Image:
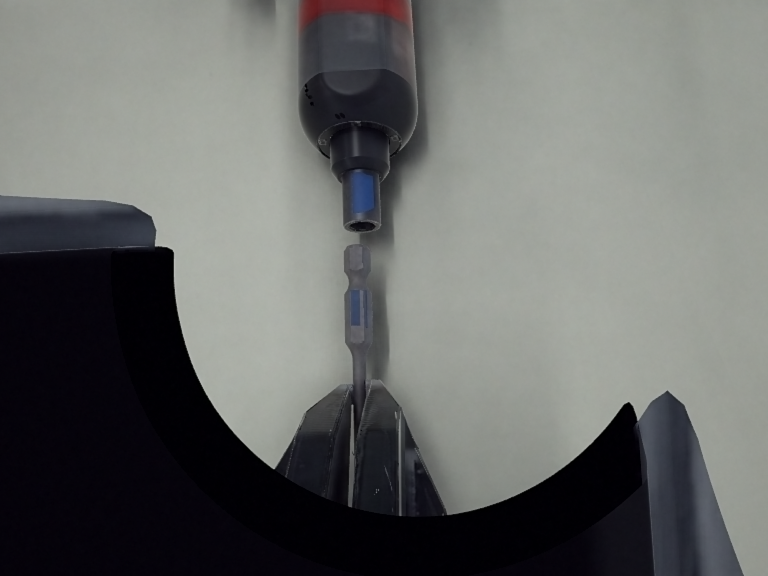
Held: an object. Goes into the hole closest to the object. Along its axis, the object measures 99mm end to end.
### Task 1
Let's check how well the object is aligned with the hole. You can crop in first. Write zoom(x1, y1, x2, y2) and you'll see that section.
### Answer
zoom(260, 200, 450, 390)
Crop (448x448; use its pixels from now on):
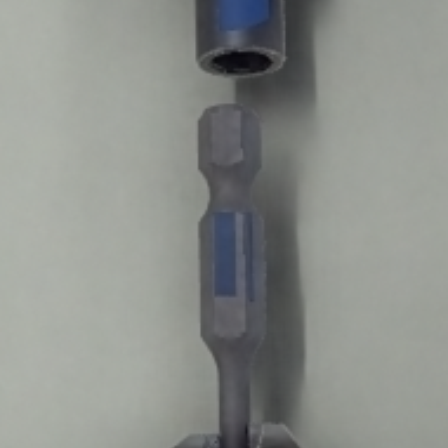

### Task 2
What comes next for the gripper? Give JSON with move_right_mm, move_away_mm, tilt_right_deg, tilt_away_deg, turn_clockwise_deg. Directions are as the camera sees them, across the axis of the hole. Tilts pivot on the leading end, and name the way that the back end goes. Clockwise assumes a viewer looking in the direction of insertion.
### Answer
{"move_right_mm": 1.6, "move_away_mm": 1.8, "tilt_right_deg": 1, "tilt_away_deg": -1, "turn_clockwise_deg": 0}

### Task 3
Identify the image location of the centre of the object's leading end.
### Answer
(228, 110)

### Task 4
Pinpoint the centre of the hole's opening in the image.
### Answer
(241, 63)

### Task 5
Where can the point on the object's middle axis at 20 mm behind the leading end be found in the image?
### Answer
(232, 286)

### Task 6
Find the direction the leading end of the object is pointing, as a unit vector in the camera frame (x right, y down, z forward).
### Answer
[-0.03, -0.98, 0.21]

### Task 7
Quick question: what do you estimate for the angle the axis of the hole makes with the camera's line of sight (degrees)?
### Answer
70

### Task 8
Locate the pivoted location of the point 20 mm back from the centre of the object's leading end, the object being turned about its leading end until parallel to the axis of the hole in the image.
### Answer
(234, 286)

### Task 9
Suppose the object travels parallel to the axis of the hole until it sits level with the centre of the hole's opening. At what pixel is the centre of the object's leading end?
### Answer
(227, 58)

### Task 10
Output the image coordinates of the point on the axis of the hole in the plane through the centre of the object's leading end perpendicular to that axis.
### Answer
(243, 114)
